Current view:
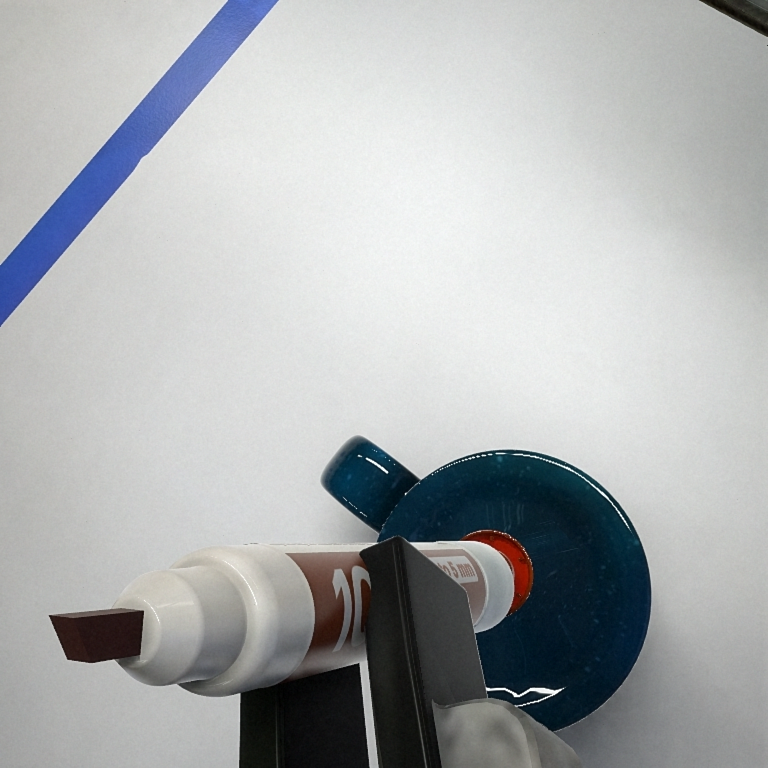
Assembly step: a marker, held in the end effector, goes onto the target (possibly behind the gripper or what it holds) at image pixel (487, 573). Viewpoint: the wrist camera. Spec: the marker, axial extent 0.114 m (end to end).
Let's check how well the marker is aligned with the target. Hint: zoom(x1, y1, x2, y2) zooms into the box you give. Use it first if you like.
zoom(410, 510, 550, 650)
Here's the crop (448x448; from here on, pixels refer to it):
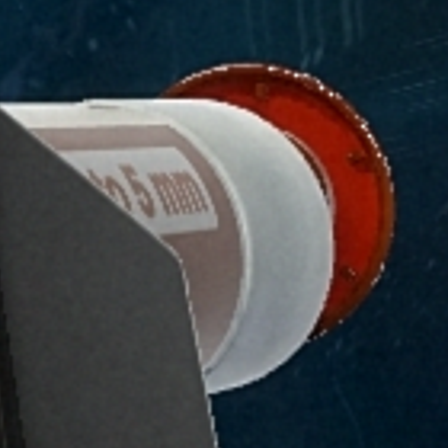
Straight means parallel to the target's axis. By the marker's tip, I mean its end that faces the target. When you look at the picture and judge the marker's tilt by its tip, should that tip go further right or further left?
The tip should go further left.
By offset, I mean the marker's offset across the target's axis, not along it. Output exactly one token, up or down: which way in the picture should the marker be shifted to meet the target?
up
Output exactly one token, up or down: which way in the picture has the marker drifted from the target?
down
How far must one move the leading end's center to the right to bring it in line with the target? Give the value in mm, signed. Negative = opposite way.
3
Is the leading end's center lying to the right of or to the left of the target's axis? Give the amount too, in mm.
Left, 3 mm
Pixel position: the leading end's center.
x=198, y=243
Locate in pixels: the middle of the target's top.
x=247, y=204
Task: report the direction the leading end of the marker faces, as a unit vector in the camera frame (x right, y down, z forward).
[0.42, 0.15, 0.89]
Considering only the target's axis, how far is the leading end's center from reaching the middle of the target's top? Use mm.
Can't tell exactly from nearly end-on: roughly 0 to 14 mm. A side view would help.
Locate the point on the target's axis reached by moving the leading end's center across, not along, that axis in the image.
x=244, y=202
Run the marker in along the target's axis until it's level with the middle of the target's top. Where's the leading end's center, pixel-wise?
x=202, y=244
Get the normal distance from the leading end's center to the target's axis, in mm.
4 mm
